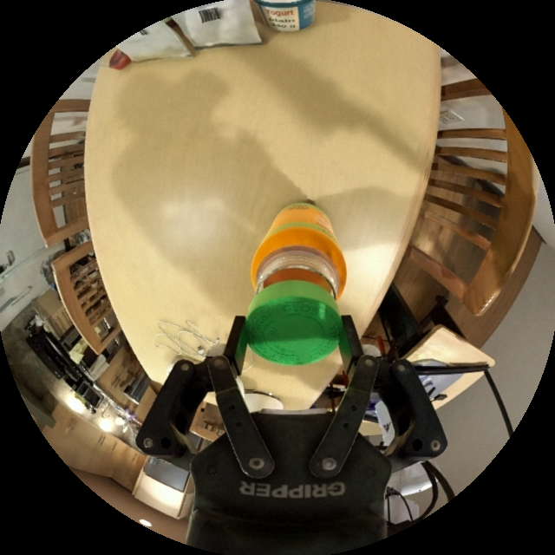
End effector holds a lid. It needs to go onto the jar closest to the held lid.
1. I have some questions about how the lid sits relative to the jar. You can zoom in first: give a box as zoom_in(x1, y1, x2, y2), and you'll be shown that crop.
zoom_in(210, 230, 370, 390)
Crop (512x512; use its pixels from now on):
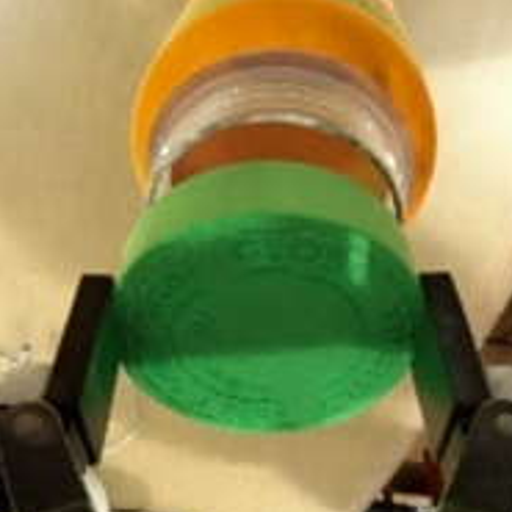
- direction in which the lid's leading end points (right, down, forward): [0.06, -0.49, 0.87]

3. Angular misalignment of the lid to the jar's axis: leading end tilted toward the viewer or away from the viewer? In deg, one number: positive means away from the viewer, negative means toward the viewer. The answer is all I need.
1

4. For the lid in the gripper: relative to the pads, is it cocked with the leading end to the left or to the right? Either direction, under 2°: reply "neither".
neither
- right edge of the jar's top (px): x=402, y=241
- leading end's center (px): x=267, y=287
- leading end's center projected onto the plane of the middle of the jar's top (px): x=269, y=268
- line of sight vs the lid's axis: 42°
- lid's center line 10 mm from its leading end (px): x=267, y=316

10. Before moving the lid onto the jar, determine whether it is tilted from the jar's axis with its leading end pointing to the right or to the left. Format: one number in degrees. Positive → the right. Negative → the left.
-4

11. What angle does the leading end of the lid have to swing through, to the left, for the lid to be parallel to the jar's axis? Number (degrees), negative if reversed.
-4

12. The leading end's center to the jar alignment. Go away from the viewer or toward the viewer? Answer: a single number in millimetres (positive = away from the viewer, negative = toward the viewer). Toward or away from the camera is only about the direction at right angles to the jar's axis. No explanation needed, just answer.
-11.9

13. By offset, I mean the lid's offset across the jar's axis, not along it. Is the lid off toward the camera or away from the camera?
away from the camera
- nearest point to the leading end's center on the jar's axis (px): x=271, y=249
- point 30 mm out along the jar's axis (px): x=263, y=320
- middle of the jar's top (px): x=273, y=230
